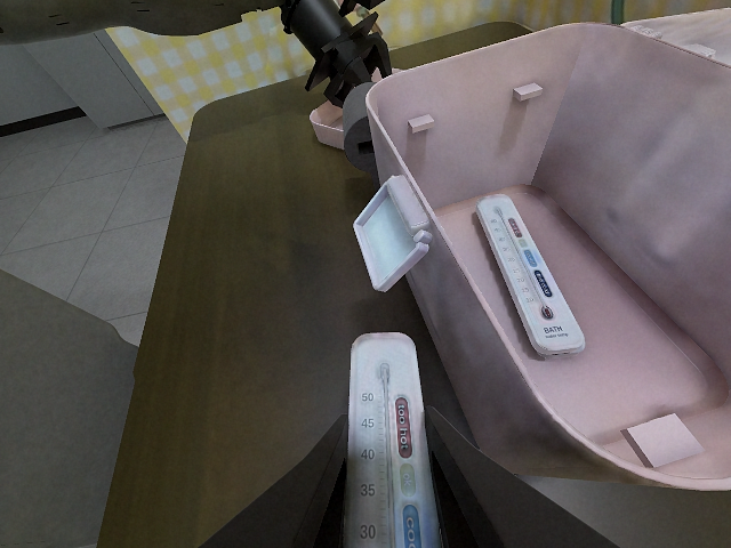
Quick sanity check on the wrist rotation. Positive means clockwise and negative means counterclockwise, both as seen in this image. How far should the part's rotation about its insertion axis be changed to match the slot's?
-7°
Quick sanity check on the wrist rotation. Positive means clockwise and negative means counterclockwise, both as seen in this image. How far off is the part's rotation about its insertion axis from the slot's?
7°
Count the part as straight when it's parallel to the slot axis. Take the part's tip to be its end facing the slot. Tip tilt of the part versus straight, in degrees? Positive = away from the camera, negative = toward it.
+11°
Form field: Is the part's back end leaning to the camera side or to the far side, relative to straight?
The back end leans 11° to the camera side.
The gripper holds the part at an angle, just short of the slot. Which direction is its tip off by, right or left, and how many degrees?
Right, 3 degrees
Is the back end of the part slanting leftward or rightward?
It slants leftward.
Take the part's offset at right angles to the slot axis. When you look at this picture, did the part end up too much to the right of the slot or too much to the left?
left
